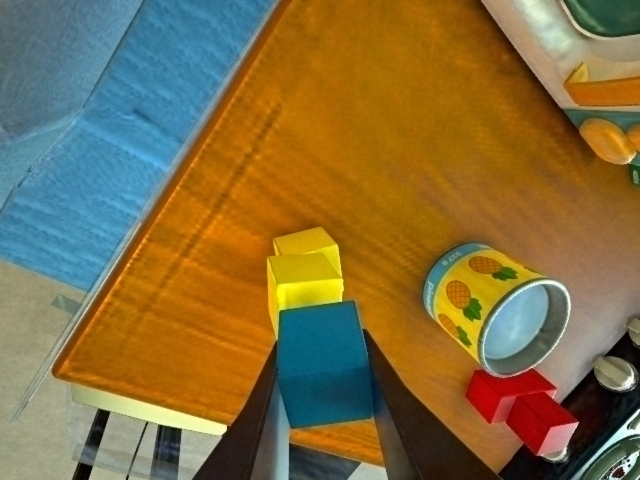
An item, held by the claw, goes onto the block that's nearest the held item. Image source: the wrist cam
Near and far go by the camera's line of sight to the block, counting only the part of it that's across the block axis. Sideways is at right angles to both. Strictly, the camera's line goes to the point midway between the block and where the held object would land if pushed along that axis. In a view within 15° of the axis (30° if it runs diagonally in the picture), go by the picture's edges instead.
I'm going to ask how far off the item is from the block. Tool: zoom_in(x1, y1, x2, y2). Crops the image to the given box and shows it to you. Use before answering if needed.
zoom_in(220, 250, 450, 480)
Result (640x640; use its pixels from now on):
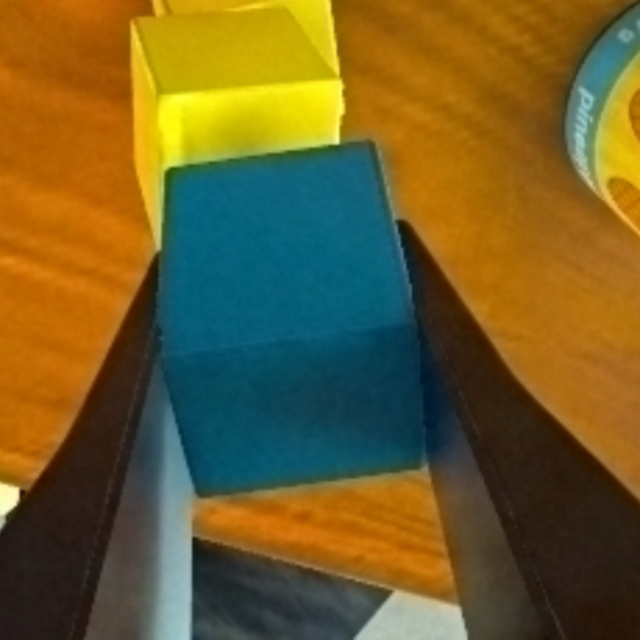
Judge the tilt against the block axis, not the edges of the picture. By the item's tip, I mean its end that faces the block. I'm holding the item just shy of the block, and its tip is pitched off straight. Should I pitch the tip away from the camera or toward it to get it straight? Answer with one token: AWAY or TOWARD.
AWAY
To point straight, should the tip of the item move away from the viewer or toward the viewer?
away
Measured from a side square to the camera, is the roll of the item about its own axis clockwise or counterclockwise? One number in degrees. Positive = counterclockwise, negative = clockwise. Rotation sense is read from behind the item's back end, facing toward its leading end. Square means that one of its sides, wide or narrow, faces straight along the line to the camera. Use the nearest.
+3
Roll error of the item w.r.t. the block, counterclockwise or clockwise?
Counterclockwise
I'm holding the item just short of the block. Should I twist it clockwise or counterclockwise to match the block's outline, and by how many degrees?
Clockwise, 10 degrees.
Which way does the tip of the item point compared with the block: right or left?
Right
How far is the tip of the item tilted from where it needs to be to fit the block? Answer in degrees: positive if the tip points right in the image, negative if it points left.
+15°
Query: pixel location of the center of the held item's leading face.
(282, 226)
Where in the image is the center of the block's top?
(252, 175)
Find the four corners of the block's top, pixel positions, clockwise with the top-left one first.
(156, 98), (345, 75), (336, 242), (161, 272)
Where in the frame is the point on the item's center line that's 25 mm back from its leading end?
(297, 386)
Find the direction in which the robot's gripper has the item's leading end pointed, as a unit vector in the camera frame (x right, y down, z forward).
[-0.07, -0.53, 0.84]
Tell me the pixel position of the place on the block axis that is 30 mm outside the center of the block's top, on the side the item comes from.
(314, 306)
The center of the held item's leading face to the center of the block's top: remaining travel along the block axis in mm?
13.8 mm
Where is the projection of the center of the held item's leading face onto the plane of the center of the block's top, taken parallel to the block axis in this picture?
(256, 173)
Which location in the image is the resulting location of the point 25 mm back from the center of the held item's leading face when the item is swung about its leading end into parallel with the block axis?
(343, 354)
